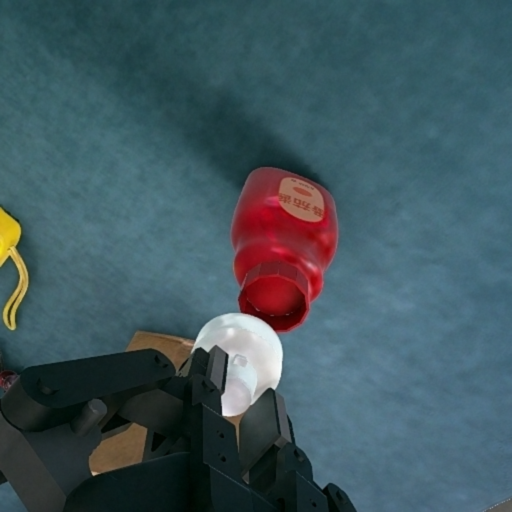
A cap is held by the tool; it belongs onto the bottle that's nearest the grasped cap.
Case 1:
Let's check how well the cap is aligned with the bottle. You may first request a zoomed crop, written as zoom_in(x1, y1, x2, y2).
zoom_in(110, 230, 320, 440)
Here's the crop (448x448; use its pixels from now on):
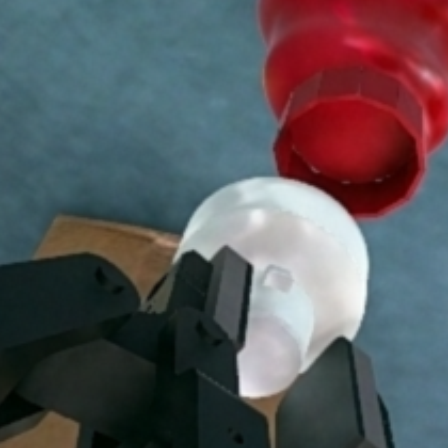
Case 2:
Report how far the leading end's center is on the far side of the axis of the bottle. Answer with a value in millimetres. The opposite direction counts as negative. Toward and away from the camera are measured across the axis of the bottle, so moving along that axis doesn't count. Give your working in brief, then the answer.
Leading end at [275, 258], bottle at [349, 159]
Gap along the axis ≈ 21.3 mm
Pushed straight on, it lands at [287, 201]
Its miss has a component of 52.0 px away from the camera
Scale that way ≈ 3.39 px/mm
Offset = 52.0 / 3.39 = 15.3 mm
=> 15.3
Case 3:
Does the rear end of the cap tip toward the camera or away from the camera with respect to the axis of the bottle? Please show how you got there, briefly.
Leading end at [275, 258]
30 mm back along its center line: [254, 343]
If it were straight, that would be at [253, 357]
The difference has a component of 14.0 px toward the camera
At about 3.67 px/mm, that's 14.0 / 3.67 = 3.8 mm
Its rear end leans asin(3.8 / 30) = 7° that way, so its leading end points away from the camera
=> toward
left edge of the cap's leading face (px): [183, 241]
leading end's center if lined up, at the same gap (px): [341, 215]
